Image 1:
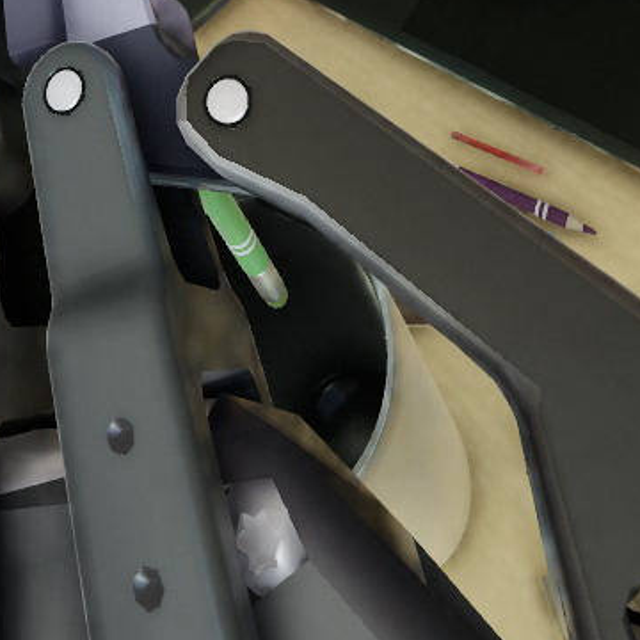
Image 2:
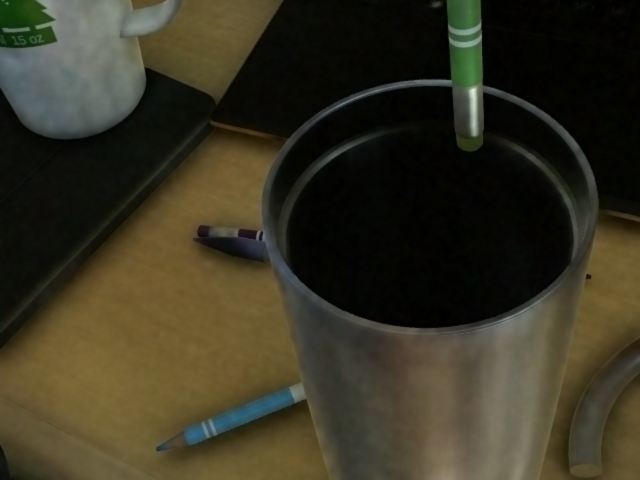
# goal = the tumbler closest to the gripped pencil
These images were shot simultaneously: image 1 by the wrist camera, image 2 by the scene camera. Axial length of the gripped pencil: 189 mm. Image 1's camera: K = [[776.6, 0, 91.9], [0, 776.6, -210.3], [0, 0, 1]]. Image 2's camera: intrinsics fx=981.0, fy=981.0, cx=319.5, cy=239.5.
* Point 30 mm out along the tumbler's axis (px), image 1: (198, 290)
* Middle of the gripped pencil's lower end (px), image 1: (276, 296)
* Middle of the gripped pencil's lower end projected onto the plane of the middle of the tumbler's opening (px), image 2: (469, 163)
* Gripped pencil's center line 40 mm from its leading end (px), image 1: (228, 218)
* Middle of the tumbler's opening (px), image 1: (235, 326)
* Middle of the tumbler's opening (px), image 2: (426, 192)
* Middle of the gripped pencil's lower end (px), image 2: (470, 145)
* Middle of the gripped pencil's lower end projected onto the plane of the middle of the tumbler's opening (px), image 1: (283, 303)
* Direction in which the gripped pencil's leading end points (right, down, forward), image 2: [0.14, 0.70, 0.70]
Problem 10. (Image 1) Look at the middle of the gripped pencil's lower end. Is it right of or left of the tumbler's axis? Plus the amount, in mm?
Right, 13.4 mm
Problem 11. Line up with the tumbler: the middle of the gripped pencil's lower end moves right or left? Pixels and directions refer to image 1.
Left
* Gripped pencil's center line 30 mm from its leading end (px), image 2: (465, 37)
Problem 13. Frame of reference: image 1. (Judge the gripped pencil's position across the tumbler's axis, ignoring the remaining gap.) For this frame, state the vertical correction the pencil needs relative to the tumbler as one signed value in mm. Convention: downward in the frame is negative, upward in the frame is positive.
-3.5 mm
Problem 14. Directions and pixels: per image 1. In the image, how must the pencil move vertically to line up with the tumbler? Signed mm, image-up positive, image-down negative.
-3.5 mm
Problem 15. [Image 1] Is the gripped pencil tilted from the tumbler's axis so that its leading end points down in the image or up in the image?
Down
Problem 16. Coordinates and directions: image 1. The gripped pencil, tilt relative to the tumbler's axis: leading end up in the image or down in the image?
Down
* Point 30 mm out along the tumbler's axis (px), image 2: (424, 100)
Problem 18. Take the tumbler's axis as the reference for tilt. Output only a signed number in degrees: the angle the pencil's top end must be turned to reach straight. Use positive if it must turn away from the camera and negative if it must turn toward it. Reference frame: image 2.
-7
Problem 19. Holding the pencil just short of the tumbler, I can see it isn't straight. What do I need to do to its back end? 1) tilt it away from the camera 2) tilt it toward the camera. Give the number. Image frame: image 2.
2
